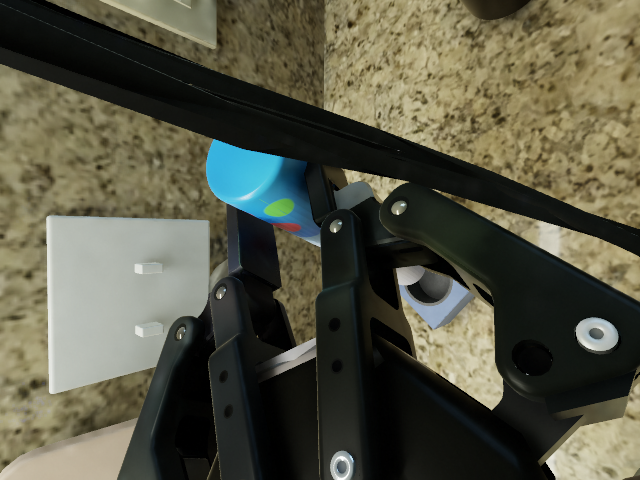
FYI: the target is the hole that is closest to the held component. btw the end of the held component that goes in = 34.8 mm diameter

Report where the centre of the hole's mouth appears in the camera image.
(426,279)
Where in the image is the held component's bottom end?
(405,265)
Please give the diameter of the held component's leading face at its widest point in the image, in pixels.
40 px
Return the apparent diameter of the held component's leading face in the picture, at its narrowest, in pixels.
39 px
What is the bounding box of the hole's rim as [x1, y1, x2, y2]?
[405, 255, 450, 303]
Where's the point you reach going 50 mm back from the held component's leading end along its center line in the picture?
(388,254)
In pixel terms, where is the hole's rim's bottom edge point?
(431,303)
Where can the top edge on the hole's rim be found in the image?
(421,255)
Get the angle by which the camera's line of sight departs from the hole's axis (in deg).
27°
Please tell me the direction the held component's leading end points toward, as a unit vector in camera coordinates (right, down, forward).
[0.46, 0.22, 0.86]
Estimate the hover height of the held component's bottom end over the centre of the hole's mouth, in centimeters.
0.96 cm
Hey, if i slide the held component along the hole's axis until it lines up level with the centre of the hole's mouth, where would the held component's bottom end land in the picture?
(411,264)
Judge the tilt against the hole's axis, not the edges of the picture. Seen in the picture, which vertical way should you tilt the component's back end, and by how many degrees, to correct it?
Down, 10°
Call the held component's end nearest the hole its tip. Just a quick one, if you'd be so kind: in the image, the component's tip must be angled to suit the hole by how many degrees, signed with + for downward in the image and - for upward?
-10°
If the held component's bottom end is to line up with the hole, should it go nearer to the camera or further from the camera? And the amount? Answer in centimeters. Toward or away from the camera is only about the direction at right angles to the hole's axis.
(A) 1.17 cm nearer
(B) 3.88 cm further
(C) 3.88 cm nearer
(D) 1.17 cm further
A
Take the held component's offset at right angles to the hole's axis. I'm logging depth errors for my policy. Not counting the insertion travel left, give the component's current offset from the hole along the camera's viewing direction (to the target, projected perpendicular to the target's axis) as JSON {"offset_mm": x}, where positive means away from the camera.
{"offset_mm": 11.7}
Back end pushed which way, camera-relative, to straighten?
Away from the camera.
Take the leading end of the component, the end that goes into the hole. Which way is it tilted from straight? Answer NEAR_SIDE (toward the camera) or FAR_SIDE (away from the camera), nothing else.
FAR_SIDE
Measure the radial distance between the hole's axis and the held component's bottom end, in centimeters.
1.85 cm
